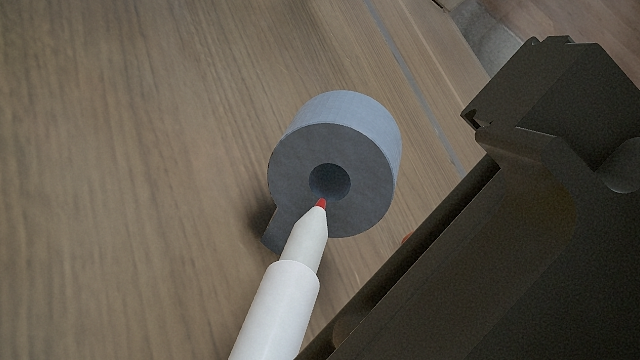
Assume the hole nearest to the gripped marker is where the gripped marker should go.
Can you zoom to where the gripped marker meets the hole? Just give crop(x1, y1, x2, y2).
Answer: crop(250, 140, 390, 280)
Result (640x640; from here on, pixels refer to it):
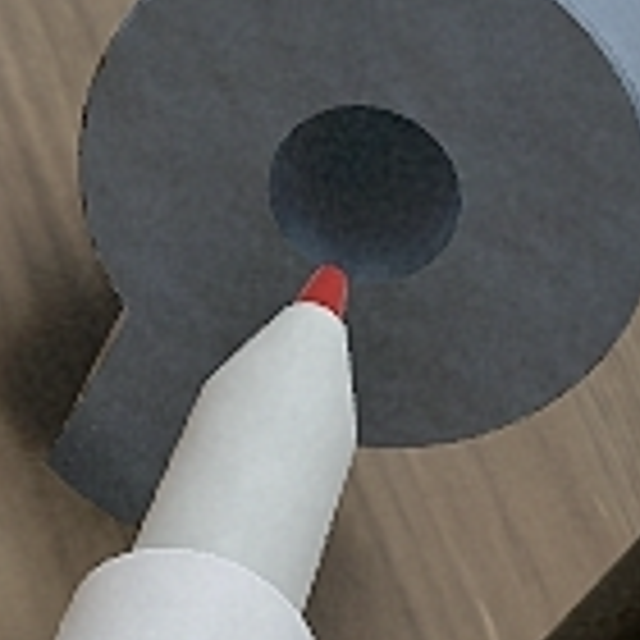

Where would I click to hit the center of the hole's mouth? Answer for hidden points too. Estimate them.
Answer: (364, 194)

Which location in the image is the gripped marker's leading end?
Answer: (333, 271)

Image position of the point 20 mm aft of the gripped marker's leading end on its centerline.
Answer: (265, 451)

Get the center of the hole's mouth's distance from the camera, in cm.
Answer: 23.5 cm

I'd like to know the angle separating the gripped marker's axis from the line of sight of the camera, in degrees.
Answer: 39

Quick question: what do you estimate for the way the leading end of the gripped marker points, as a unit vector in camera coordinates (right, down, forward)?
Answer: [0.23, -0.57, 0.79]

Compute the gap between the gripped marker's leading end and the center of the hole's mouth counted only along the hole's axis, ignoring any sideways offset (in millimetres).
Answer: 12

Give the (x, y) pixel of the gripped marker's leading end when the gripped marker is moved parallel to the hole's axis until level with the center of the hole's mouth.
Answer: (362, 197)

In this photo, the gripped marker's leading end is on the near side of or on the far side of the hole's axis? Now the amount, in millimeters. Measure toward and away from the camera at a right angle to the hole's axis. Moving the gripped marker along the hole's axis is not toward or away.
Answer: 0 mm

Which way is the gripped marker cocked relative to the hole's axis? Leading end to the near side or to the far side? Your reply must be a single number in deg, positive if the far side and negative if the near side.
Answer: -11

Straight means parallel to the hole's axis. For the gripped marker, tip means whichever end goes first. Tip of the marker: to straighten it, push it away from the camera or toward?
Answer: Away
